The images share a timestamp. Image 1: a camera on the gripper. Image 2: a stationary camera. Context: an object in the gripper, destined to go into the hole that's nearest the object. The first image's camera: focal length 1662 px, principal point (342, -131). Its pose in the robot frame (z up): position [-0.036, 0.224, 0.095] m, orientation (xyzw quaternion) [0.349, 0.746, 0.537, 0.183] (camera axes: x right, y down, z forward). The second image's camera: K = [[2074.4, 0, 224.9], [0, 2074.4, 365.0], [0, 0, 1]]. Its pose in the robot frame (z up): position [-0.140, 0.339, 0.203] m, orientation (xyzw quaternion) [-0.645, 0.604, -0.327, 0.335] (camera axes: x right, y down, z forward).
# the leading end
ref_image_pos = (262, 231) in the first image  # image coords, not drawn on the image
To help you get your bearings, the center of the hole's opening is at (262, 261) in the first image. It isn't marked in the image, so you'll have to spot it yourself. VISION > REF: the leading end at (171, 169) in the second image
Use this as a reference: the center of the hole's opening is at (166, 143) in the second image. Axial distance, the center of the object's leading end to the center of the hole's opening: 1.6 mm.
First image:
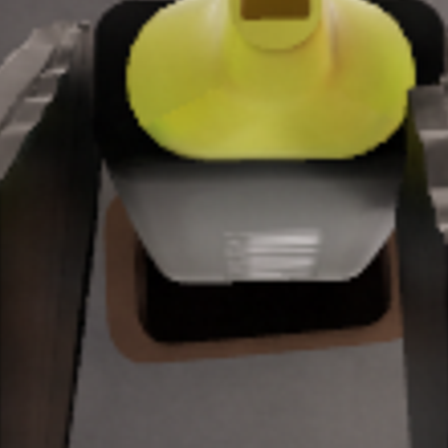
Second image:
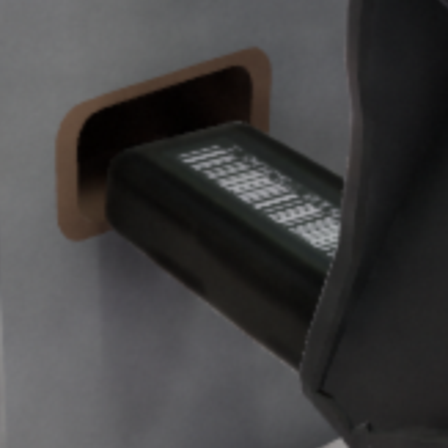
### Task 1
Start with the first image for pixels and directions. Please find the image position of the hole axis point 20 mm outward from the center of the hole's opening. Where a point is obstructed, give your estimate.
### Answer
(259, 235)
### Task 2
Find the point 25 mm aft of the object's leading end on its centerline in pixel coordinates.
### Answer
(265, 192)
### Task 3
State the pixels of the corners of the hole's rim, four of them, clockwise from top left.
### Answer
(131, 200), (381, 179), (396, 324), (138, 348)
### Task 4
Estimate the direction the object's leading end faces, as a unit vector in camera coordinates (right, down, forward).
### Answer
[-0.05, 0.37, 0.93]
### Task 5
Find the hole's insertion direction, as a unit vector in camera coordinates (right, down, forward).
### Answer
[-0.03, 0.36, 0.93]
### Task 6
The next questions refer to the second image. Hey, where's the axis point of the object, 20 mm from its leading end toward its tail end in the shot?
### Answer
(261, 229)
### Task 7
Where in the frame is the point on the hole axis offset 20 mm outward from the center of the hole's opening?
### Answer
(259, 200)
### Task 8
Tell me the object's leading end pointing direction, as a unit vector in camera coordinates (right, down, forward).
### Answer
[-0.61, -0.46, 0.65]
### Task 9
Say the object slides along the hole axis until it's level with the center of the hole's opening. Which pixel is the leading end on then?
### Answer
(164, 165)
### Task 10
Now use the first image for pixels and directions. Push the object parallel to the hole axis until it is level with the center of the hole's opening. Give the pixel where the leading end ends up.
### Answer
(263, 233)
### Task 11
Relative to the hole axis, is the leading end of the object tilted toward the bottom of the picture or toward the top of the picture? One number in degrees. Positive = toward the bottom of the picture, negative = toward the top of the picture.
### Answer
0.3
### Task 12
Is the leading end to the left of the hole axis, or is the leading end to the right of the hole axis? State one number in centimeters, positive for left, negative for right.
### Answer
0.00
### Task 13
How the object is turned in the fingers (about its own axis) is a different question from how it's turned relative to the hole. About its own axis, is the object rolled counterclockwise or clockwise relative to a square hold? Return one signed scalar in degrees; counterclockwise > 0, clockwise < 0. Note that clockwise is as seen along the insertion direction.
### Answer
1.4
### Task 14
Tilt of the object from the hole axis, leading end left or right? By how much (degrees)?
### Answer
1.4° left
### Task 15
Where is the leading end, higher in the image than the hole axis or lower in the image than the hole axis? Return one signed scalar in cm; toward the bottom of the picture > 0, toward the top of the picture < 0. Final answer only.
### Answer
-0.34
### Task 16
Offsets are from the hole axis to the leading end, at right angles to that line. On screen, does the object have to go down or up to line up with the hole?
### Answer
Down
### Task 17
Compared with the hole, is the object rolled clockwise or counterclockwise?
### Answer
clockwise
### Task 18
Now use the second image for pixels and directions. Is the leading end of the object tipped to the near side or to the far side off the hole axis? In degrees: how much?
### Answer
0.9° to the far side
